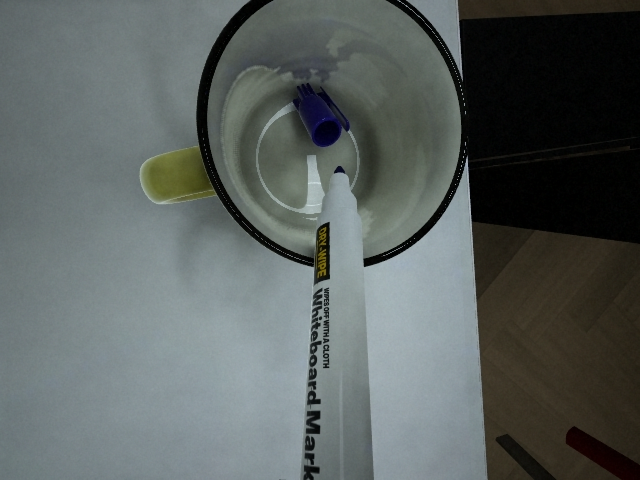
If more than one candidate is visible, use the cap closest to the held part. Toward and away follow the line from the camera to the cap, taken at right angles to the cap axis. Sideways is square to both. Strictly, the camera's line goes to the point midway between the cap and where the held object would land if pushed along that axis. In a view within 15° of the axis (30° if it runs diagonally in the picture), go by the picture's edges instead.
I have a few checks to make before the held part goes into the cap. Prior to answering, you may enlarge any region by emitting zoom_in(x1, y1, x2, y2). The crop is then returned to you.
zoom_in(250, 60, 410, 220)
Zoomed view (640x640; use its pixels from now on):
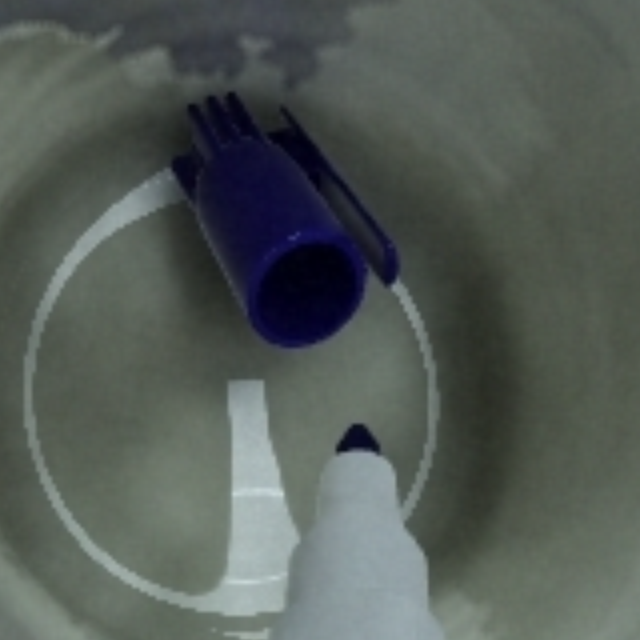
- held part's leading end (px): (358, 428)
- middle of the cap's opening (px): (307, 292)
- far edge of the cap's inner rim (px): (329, 329)
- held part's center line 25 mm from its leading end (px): (356, 617)
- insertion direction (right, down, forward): [-0.32, -0.76, 0.57]
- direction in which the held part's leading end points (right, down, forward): [0.05, -0.81, 0.59]
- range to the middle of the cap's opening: 14.8 cm
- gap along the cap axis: 35 mm
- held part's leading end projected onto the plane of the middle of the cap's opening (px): (251, 247)
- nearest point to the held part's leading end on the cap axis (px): (417, 470)
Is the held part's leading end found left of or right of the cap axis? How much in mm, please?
left, 3 mm
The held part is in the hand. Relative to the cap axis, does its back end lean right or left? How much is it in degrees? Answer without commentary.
left, 19 deg
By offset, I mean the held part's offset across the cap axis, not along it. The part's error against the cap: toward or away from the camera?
Toward
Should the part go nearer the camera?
No
